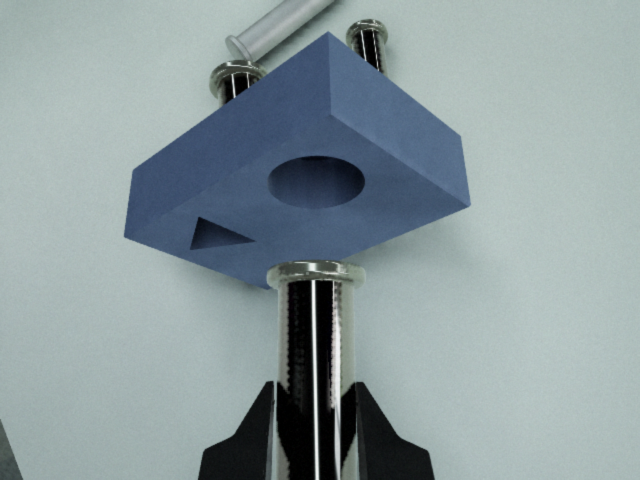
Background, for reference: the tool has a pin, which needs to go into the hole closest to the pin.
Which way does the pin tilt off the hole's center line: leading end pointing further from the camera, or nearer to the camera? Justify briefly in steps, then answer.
If it were straight, the pin would be seen about 65° from end-on
It's seen about 78° from end-on
Its tail end leans 78 - 65 = 13° further from the camera, so its leading end points nearer to the camera
Answer: nearer
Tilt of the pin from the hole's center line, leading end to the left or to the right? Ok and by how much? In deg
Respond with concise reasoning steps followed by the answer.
Leading end at (316, 269)
50 mm back along its center line: (316, 473)
If it were straight, that would be at (320, 472)
The difference has a component of 4.3 px to the left
At about 4.3 px/mm, that's 4.3 / 4.3 = 1.0 mm
Its tail end leans asin(1.0 / 50) = 1° that way, so its leading end points to the right
Answer: right, 1°
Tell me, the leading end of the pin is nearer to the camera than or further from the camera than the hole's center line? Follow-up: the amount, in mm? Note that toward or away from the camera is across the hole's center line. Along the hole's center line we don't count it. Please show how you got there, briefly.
Leading end at (316, 269), hole at (315, 184)
Gap along the axis ≈ 25.1 mm
Pushed straight in, it lands at (314, 187)
Its miss has a component of 3.5 px further from the camera
Scale that way ≈ 1.93 px/mm
Offset = 3.5 / 1.93 = 1.8 mm
Answer: further, 1.8 mm
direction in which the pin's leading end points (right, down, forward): [0.00, -0.97, 0.26]
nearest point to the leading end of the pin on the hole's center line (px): (317, 266)
